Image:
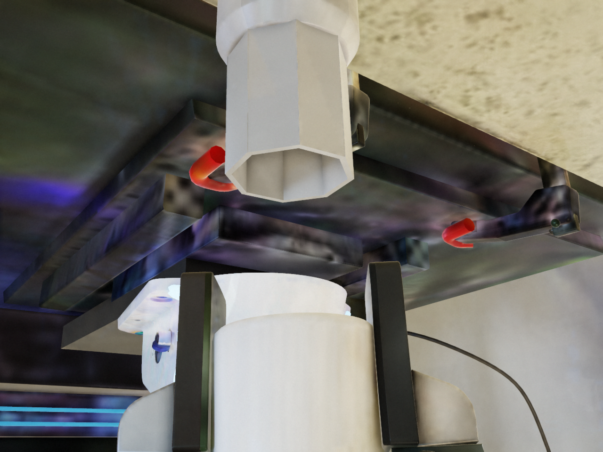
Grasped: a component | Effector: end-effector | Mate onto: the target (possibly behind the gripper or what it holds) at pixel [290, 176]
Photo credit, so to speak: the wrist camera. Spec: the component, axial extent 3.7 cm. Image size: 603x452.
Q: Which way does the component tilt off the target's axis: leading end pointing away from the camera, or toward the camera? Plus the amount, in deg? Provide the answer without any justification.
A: 1° away
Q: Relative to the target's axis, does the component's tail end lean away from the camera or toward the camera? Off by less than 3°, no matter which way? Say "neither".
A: neither
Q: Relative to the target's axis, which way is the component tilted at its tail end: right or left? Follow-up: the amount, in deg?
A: 1° right
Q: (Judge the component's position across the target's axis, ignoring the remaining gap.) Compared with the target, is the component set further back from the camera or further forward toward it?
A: Further back
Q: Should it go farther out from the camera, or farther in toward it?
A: Farther in toward the camera, 3.9 mm.
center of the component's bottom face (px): (294, 329)
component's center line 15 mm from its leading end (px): (297, 401)
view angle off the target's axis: 64°
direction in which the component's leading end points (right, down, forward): [-0.05, -0.92, 0.38]
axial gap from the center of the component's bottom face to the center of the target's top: 35.0 mm
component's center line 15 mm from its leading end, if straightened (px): (296, 401)
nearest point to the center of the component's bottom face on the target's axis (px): (293, 325)
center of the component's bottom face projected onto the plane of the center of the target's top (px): (291, 183)
